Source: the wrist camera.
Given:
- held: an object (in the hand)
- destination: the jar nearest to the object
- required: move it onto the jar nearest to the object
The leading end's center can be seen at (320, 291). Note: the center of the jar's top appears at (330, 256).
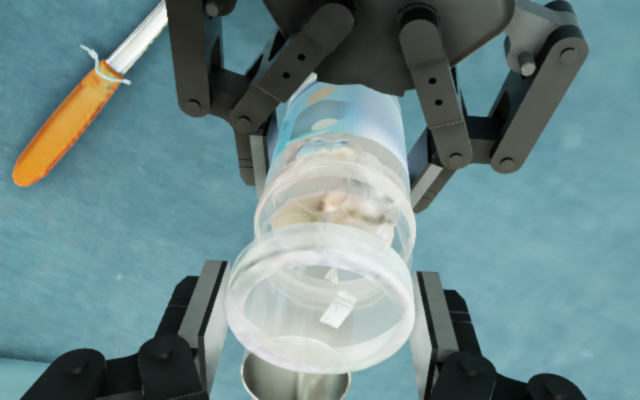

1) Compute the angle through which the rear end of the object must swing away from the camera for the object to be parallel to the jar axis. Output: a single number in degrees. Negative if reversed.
-8.0
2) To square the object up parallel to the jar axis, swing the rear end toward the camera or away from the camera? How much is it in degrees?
Toward, 8.0°
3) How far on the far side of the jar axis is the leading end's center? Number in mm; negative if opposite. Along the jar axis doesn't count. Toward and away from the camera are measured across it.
+3
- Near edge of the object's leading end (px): (326, 222)
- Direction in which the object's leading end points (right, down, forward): [0.05, -0.63, 0.78]
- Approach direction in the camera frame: [0.06, -0.51, 0.86]
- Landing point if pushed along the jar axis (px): (323, 262)
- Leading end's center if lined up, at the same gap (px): (327, 284)
